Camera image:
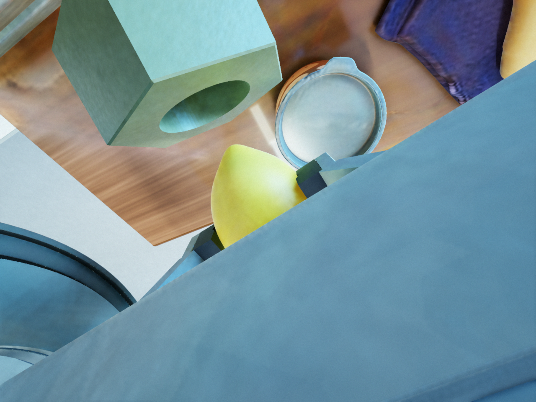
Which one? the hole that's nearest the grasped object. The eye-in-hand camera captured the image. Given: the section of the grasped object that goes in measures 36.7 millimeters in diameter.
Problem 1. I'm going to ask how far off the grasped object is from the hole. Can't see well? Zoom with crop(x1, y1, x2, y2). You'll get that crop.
crop(70, 30, 310, 270)
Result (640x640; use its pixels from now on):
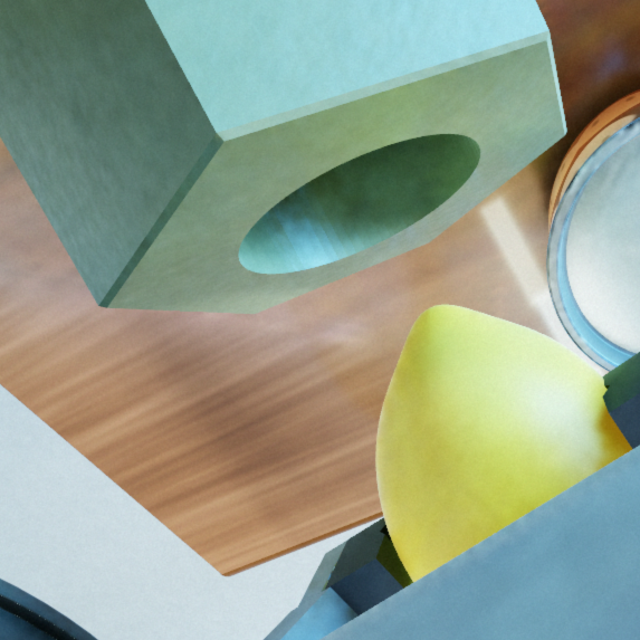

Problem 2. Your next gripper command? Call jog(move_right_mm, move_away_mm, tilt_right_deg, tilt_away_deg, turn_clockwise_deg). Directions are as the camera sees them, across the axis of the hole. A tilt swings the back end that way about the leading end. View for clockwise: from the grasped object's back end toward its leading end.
jog(-2.0, 0.0, 1, 2, 0)

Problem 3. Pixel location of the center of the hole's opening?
(364, 210)

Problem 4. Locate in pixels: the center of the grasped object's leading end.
(430, 308)

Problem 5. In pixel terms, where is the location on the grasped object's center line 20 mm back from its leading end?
(489, 428)

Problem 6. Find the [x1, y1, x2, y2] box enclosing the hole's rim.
[239, 133, 480, 273]

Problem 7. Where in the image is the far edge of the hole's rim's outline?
(381, 241)

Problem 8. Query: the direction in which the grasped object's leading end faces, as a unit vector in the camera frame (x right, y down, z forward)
[-0.44, -0.89, -0.08]

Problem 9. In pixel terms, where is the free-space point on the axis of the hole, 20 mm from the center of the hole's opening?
(428, 335)

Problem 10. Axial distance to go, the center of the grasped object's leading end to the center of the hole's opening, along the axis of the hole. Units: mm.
16.6 mm

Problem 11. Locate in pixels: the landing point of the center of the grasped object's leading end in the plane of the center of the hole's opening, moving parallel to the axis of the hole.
(376, 204)

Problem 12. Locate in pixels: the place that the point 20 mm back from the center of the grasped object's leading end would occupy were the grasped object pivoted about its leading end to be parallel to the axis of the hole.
(491, 427)
